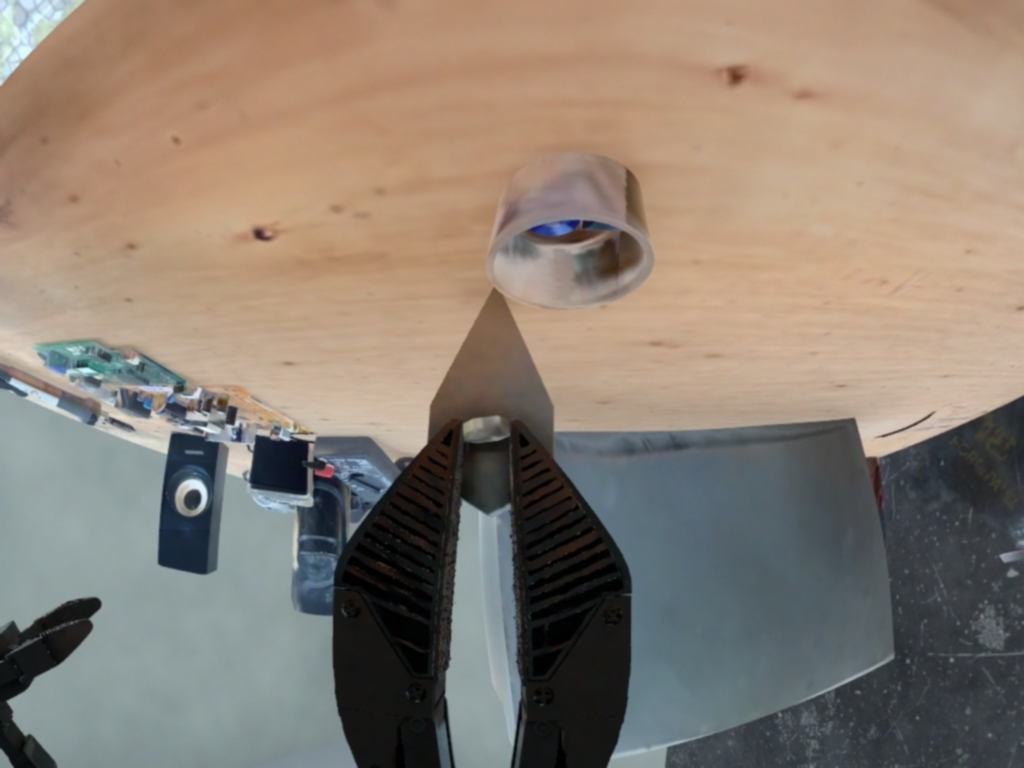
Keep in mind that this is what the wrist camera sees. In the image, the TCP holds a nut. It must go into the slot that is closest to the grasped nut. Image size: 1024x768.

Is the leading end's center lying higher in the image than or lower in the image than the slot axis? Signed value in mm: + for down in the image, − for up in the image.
-0.3

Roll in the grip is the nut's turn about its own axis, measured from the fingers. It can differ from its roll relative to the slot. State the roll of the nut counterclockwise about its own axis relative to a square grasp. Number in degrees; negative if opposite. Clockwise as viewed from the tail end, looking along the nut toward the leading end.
9

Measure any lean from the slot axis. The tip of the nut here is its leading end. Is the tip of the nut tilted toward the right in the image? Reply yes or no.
no

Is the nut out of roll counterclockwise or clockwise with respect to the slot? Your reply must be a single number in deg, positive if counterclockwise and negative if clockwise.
9

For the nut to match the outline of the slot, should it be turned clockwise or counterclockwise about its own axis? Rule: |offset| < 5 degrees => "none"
Clockwise

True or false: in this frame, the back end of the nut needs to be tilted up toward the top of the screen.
True

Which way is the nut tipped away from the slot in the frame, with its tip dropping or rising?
rising

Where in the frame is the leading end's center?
(486, 433)

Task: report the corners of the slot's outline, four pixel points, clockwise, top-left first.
(466, 430), (513, 430), (513, 452), (465, 451)

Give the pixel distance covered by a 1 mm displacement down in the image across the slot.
3.1

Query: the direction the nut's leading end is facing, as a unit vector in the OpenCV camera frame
[-0.03, 0.29, 0.96]

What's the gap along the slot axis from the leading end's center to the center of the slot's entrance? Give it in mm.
Unclear from nearly end-on: roughly 1 to 16 mm. A side view would help.

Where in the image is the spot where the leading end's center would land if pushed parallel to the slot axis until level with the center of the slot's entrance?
(489, 440)

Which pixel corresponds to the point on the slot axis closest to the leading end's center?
(487, 434)
